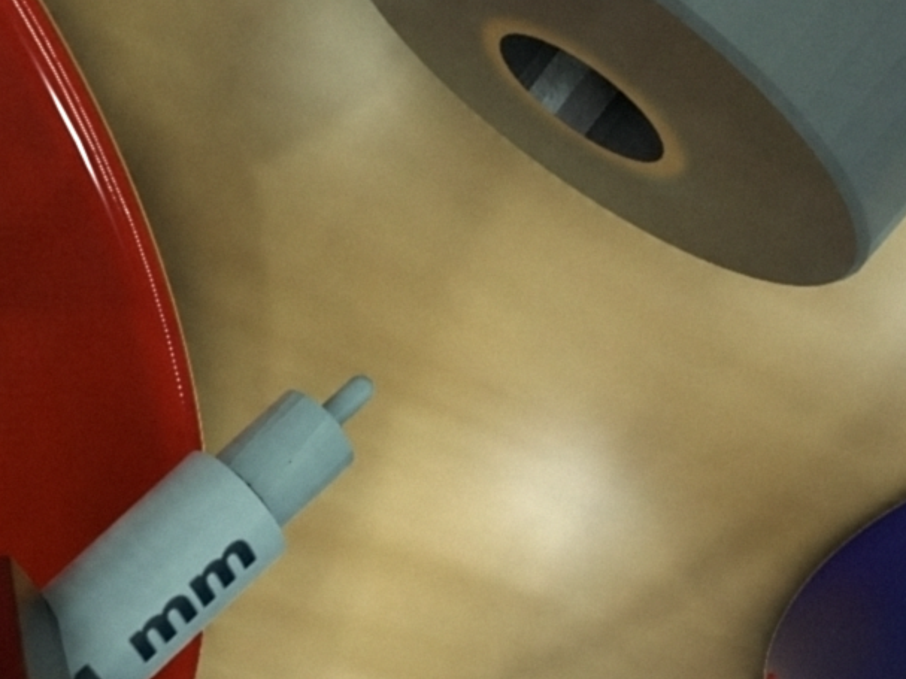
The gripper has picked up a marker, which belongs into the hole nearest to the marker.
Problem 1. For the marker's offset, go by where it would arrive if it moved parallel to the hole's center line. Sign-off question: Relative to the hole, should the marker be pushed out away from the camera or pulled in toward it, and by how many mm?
In toward the camera, 6 mm
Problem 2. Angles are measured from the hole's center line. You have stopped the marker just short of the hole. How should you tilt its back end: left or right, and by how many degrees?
Right, 9°
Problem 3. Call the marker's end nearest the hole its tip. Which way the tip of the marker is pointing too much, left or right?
It points too much to the right.
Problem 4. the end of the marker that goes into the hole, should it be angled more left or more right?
left
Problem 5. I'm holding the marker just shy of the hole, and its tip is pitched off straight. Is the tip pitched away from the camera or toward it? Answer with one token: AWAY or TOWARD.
AWAY
